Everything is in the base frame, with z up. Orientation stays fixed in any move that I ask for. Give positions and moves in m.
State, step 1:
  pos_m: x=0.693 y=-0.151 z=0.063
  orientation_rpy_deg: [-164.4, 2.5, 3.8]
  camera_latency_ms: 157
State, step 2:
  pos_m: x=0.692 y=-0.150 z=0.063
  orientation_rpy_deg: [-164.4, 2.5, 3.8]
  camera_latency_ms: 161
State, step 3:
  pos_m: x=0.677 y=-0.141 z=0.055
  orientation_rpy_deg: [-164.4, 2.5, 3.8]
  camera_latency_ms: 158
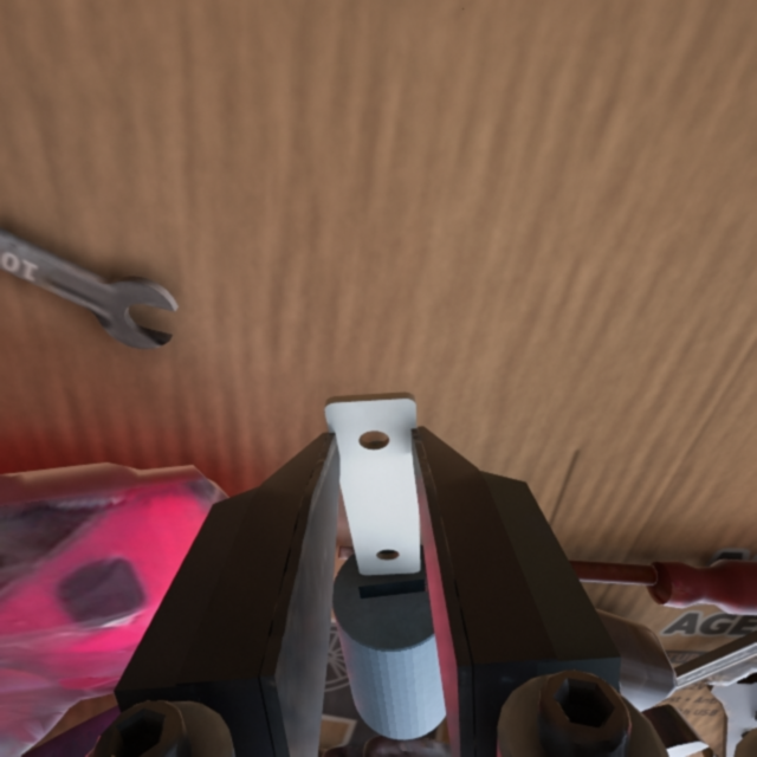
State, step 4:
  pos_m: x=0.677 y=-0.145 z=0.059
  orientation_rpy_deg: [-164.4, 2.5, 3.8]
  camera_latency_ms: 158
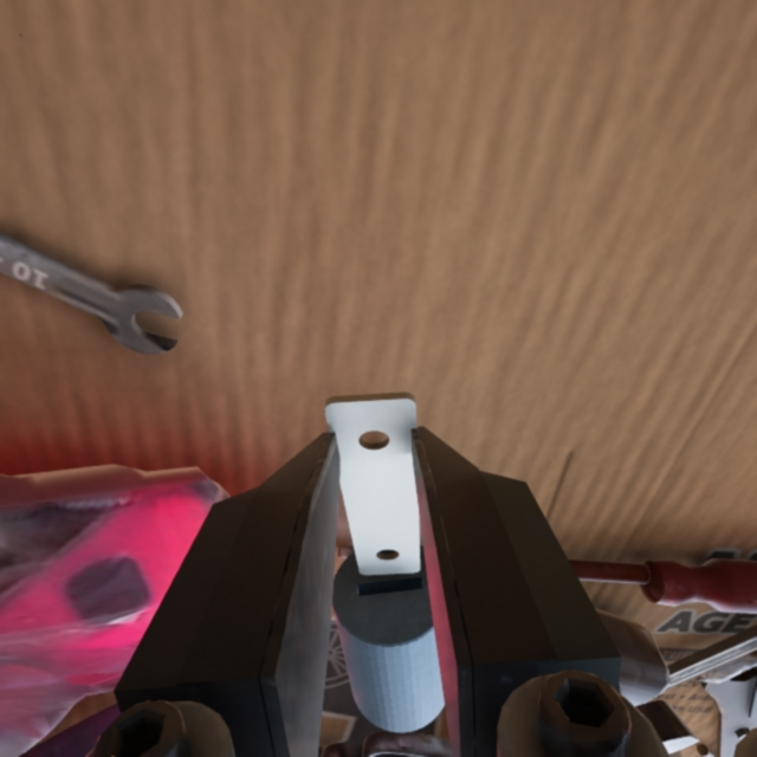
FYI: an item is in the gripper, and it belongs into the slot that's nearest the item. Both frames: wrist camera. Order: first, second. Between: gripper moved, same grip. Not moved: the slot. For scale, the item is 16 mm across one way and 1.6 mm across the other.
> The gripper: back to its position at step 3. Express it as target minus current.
x=0.000 y=0.004 z=-0.004
